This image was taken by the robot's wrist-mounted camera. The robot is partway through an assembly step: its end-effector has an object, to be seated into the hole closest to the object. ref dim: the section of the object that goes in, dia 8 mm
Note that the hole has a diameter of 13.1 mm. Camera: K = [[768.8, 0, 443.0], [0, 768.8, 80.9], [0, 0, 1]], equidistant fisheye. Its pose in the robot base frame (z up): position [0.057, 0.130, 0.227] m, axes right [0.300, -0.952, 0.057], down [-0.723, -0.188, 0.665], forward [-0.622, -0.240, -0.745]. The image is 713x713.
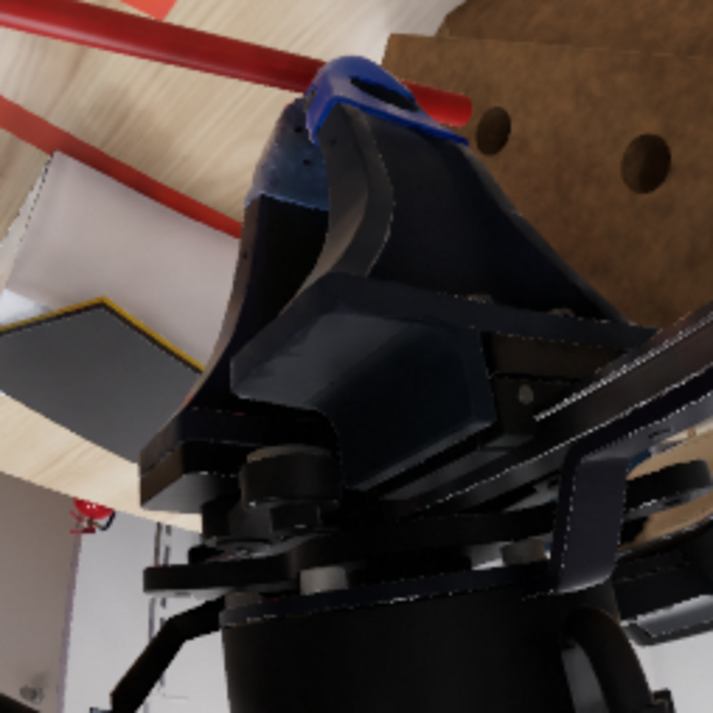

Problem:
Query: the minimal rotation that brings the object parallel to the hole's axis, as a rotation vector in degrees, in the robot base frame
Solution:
[-3, 2, -2]
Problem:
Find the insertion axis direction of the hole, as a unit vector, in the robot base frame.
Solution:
[-0.34, -0.91, -0.23]
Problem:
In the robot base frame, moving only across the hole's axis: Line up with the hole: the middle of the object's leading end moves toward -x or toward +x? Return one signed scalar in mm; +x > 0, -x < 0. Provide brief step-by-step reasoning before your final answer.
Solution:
Move toward the bottom of the picture ≈ 2.7 mm, along [-0.76, 0.12, 0.64]
Move away from the viewer ≈ 2.1 mm, along [-0.56, 0.39, -0.73]
x: 2.7 × -0.76 + 2.1 × -0.56 = -3.2 mm
=> -3.2
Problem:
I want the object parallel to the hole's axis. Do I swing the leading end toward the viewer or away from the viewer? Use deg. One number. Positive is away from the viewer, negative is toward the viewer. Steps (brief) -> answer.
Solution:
If it were straight, the object would be seen about 51° from end-on
It's seen about 50° from end-on
Its back end leans 51 - 50 = 1° toward the viewer, so its leading end points away from the viewer
=> -1
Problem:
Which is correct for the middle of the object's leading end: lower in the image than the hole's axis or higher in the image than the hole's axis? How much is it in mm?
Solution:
higher, 2.7 mm
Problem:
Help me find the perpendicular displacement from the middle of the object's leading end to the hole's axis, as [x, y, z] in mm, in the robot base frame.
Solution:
[-3.2, 1.1, 0.2]
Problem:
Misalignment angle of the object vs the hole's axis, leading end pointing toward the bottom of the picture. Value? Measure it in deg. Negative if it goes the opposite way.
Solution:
-4
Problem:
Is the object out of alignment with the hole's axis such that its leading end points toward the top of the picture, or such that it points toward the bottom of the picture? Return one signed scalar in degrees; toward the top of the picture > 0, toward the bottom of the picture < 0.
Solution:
4
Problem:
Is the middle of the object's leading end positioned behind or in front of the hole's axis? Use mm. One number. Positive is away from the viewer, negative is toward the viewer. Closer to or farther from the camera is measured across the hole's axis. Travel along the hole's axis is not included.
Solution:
-2.1
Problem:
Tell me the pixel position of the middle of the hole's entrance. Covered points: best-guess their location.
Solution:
[492, 131]
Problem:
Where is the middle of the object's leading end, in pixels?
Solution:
[467, 112]
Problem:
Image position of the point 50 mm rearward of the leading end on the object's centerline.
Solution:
[290, 71]
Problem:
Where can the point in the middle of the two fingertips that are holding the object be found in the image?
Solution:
[340, 67]
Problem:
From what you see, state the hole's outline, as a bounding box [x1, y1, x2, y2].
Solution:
[475, 106, 511, 155]
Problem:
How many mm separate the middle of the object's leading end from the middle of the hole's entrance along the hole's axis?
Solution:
11.6 mm
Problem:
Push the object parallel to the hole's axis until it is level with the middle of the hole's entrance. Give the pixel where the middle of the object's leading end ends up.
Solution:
[501, 122]
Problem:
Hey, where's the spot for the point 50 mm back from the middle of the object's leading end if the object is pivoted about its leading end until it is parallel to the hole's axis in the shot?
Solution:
[292, 55]
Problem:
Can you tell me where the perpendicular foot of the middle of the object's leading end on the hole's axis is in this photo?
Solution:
[459, 120]
